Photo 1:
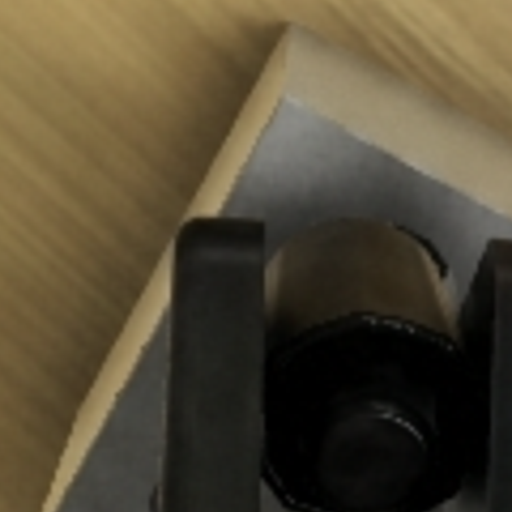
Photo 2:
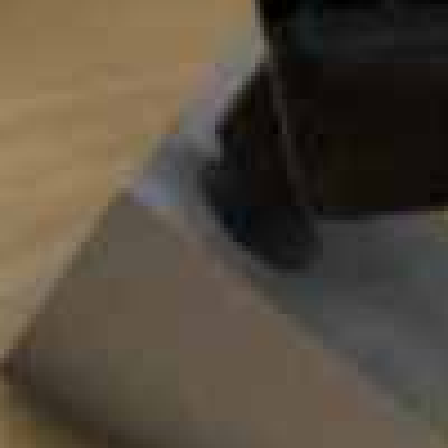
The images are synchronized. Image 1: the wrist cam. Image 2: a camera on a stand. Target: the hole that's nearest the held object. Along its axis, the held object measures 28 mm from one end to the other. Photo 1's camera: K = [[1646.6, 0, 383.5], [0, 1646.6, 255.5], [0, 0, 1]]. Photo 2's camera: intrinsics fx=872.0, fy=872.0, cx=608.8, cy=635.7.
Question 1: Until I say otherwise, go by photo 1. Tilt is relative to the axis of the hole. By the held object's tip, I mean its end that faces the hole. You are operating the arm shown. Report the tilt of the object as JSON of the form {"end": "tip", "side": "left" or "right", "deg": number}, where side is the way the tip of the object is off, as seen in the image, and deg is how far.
{"end": "tip", "side": "left", "deg": 1.8}
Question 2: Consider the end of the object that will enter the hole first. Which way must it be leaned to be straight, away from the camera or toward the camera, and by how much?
Away from the camera, 5.3°
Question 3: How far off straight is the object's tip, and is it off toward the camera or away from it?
5.3°, toward the camera
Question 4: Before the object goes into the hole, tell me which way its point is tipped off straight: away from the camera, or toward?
Toward
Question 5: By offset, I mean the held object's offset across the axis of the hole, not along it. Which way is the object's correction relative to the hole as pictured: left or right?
Right
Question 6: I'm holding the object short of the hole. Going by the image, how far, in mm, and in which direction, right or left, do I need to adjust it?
0.6 mm, right
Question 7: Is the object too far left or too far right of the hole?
left
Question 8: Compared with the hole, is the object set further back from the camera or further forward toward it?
Further forward
